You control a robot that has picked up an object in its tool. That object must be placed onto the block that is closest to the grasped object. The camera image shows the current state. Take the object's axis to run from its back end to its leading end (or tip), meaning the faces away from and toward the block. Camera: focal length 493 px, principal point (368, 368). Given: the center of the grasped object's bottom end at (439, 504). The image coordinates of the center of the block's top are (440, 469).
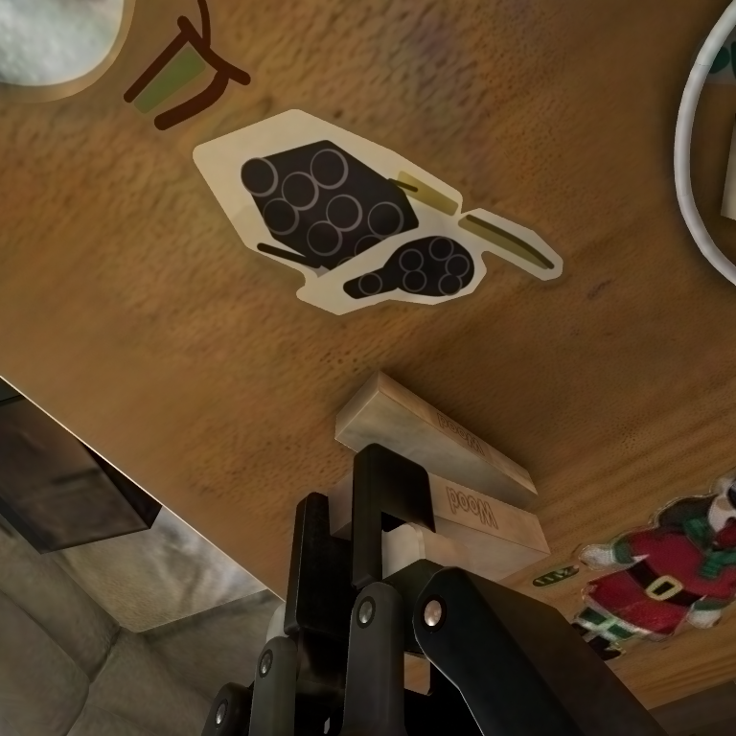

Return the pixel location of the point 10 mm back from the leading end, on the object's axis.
(446, 532)

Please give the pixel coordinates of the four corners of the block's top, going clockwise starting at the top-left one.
(378, 388), (541, 496), (492, 535), (332, 439)

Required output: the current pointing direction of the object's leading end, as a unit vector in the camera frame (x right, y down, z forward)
[-0.11, -0.71, 0.70]

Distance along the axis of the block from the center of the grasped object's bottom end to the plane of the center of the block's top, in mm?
13.9 mm

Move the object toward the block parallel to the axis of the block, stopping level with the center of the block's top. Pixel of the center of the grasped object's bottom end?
(434, 476)

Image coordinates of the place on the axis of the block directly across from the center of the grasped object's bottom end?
(446, 496)

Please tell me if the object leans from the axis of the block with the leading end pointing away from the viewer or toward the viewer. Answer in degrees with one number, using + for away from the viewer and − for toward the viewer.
-18

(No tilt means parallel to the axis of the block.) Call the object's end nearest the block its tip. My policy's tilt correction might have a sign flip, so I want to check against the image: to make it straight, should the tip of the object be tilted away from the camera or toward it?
The tip should be tilted away from the camera.

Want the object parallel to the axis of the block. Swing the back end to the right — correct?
no

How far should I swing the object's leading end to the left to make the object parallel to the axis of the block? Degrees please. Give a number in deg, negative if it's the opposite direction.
-2

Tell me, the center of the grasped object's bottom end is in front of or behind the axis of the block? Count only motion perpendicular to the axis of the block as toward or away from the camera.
behind

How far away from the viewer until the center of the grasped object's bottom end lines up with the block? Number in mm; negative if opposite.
-2.6

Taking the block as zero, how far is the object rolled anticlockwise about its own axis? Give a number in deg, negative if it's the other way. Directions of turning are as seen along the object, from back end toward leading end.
-1

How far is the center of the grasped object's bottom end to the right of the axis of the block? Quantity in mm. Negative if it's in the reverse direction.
-2.7

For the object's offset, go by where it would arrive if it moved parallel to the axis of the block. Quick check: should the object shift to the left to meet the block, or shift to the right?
It should shift to the right.
